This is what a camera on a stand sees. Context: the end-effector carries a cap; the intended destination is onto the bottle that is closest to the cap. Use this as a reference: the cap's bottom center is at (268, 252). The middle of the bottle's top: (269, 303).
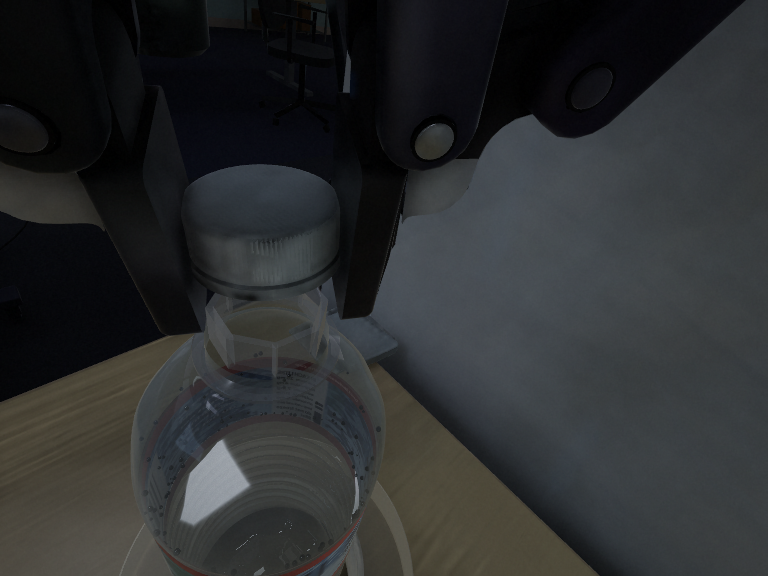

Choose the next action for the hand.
Tilt the cap's back end 4° right, pivoting on its bottom. Move the cap 5.4 mm toward the camera. Then push it straight on.
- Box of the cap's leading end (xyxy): [187, 214, 341, 302]
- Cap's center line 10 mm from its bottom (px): (263, 206)
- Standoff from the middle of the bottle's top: 8.6 mm
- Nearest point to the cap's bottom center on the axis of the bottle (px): (270, 269)
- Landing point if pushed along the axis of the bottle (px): (267, 285)
